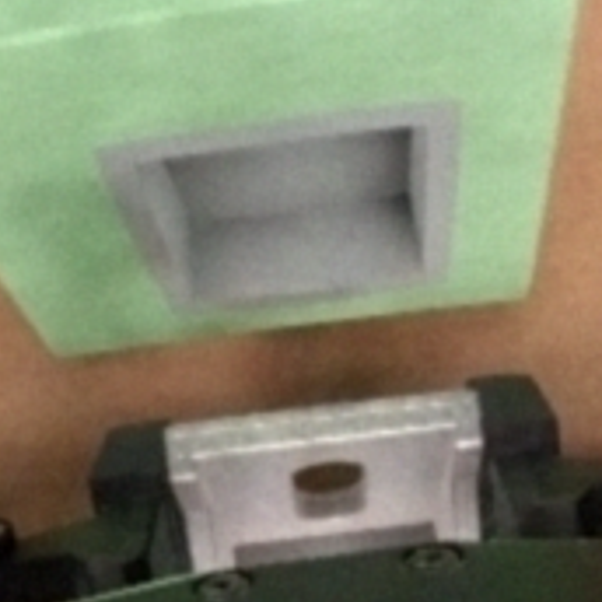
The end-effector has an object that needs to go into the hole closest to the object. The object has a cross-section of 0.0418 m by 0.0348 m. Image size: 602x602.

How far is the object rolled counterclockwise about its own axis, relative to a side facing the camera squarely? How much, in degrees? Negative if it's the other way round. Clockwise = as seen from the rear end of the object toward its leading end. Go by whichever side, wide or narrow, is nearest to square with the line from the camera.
0
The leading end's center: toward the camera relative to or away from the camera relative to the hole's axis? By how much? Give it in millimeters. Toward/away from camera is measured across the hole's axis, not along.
0 mm
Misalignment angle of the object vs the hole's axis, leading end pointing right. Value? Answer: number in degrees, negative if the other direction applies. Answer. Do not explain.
-1
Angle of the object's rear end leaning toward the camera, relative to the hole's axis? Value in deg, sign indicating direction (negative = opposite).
2
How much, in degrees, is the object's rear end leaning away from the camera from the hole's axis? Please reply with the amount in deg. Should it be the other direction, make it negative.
-2
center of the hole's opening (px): x=295, y=224
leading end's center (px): x=324, y=454
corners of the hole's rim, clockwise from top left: x=131, y=163, x=427, y=123, x=427, y=277, x=192, y=306
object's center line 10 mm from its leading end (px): x=334, y=529
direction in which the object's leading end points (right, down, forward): [-0.11, -0.95, 0.30]
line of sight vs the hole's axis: 61°
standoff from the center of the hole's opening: 33 mm
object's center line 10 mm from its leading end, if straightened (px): x=332, y=530
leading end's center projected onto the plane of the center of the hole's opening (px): x=299, y=225
